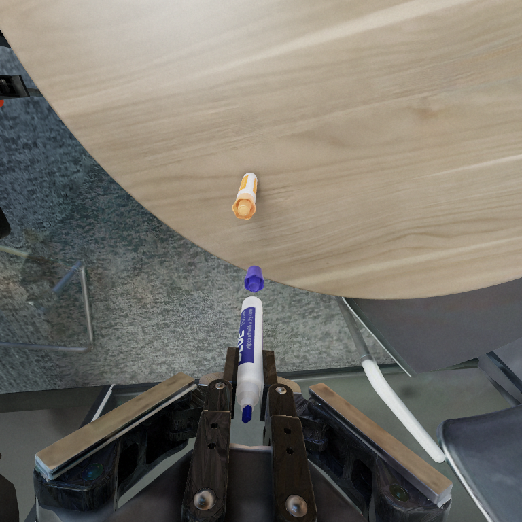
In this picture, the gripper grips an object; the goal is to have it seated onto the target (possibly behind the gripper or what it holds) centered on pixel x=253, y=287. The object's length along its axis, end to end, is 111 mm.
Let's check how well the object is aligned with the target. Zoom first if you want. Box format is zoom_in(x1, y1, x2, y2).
zoom_in(200, 250, 300, 350)
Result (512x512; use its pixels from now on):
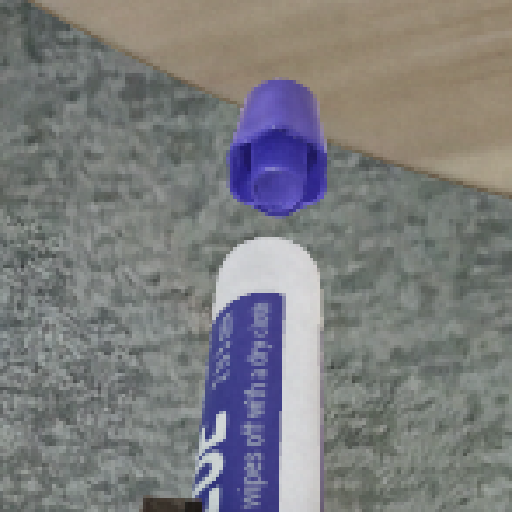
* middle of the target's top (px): [276, 190]
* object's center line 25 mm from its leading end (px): [265, 366]
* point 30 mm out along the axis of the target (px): [271, 289]
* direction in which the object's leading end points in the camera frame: [0.00, -0.37, 0.93]
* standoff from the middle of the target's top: 24.8 mm
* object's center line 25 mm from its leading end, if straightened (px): [263, 379]
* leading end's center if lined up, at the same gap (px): [272, 270]
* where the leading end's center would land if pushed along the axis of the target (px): [274, 200]
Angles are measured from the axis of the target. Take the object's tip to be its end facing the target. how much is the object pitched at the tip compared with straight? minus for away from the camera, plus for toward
-5°
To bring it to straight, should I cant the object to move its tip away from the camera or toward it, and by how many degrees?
Tip toward the camera, 5°
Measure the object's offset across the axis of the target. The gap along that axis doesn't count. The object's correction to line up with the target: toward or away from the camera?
Toward
